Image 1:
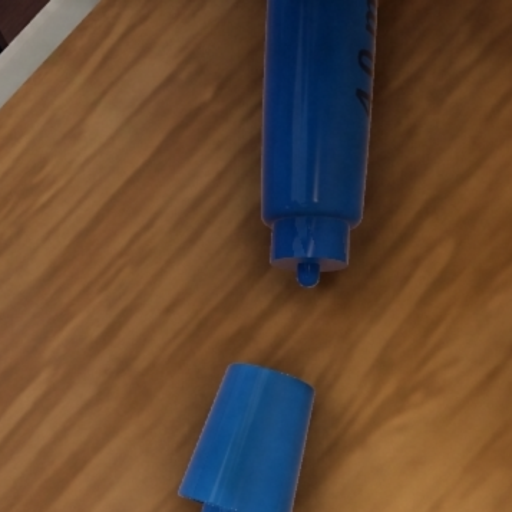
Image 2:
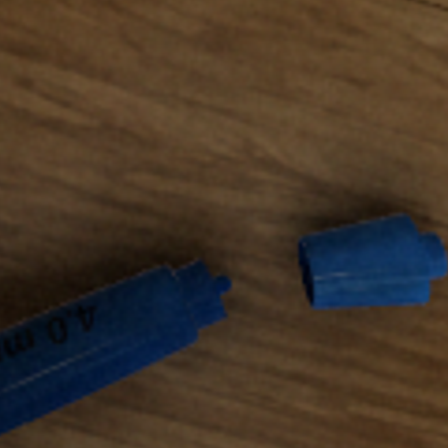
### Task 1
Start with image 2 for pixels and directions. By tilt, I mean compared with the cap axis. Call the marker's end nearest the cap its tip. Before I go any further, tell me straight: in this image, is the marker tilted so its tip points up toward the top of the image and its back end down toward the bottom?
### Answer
Yes
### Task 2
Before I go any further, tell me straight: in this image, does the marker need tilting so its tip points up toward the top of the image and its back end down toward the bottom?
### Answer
No
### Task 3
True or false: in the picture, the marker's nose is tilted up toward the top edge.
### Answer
True
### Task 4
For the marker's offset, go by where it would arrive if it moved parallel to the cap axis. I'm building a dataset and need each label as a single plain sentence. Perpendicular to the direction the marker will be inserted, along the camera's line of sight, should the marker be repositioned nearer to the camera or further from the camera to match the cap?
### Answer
It should be repositioned further from the camera.
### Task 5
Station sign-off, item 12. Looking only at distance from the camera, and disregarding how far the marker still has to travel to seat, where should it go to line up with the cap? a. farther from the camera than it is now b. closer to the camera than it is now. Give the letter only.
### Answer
a
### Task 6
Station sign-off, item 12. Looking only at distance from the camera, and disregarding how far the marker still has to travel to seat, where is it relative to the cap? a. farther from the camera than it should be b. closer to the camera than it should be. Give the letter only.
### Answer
b
